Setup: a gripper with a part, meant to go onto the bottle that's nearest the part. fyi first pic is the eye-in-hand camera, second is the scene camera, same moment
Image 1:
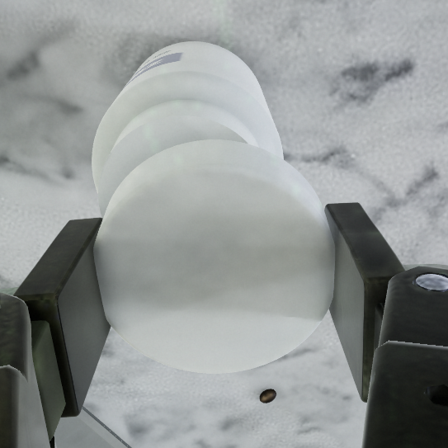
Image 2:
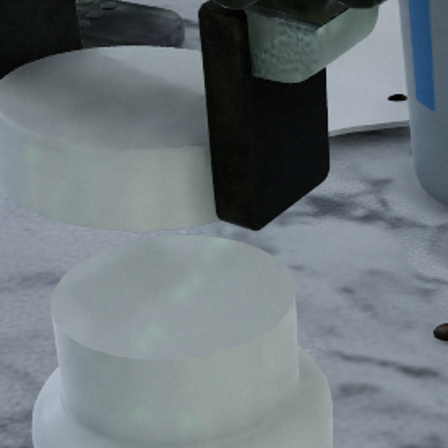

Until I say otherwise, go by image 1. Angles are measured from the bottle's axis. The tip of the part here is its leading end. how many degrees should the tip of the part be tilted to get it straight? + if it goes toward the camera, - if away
-4°

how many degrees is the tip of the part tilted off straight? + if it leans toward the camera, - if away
+4°

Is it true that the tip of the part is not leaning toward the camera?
No

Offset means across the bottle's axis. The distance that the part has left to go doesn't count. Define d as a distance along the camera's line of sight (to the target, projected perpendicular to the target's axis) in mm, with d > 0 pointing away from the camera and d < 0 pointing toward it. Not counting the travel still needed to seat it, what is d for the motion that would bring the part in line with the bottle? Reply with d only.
-2.0

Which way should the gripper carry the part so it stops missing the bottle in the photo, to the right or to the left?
It should carry it to the left.

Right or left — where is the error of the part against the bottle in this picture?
Right

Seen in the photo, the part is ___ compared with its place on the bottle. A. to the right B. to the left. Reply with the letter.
A
